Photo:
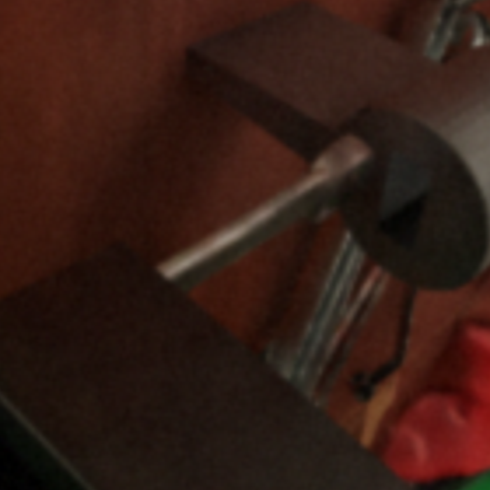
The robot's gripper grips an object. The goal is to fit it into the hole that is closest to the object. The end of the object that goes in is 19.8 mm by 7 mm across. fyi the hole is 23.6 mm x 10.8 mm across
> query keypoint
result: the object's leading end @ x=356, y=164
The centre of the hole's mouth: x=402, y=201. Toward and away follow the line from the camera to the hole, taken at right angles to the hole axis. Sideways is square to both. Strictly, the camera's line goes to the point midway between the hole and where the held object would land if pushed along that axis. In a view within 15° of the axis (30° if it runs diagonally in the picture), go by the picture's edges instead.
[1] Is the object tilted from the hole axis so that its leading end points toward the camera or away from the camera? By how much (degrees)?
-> away, 13.0 degrees
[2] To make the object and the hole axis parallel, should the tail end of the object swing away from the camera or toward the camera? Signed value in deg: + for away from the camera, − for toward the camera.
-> 13.0
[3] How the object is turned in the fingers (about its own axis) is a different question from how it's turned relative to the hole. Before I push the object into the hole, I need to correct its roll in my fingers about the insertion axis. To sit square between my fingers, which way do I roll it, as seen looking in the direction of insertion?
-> Counterclockwise
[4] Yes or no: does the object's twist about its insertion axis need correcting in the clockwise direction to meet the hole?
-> No
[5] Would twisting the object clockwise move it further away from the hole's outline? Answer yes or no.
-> Yes
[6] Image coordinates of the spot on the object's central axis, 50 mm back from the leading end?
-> x=210, y=255
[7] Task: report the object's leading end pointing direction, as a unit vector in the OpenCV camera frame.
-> [0.51, -0.21, 0.83]
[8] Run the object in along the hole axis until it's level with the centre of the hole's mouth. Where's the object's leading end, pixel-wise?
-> x=374, y=153
